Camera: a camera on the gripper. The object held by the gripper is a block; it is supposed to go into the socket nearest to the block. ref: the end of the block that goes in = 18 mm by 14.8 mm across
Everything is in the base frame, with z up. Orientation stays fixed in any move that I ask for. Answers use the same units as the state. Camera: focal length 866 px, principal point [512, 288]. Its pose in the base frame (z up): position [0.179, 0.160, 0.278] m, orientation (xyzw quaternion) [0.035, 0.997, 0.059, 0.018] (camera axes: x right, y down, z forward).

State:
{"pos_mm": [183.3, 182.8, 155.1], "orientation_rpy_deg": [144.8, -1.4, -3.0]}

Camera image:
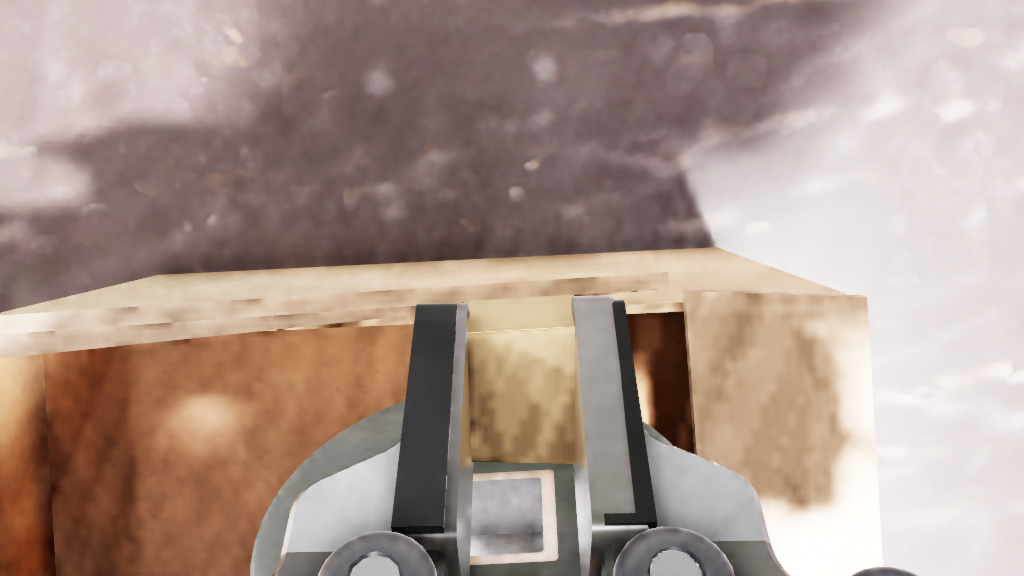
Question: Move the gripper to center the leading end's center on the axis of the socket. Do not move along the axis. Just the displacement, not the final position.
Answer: [7.7, 0.2, 0.4]
